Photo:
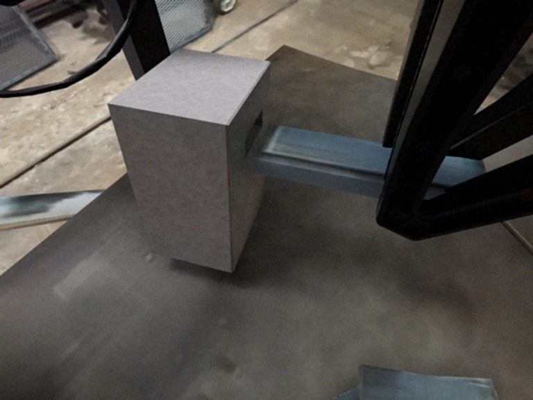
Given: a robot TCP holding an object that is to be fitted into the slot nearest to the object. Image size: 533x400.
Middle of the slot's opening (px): (254,132)
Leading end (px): (262,146)
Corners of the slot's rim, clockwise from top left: (262,107), (261,126), (245,158), (245,138)
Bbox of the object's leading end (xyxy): [252, 122, 270, 172]
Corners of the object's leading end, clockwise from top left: (270,122), (269,138), (252,172), (252,156)
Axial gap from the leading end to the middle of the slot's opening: 4 mm
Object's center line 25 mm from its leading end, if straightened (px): (343,161)
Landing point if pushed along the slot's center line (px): (250,144)
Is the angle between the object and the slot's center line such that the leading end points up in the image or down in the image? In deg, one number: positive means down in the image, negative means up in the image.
0
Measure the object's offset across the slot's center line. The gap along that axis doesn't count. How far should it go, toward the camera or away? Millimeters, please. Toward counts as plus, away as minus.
-3 mm
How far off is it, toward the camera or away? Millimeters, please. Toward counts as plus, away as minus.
+3 mm
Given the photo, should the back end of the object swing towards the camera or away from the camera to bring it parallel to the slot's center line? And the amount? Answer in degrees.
2° away
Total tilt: 2°
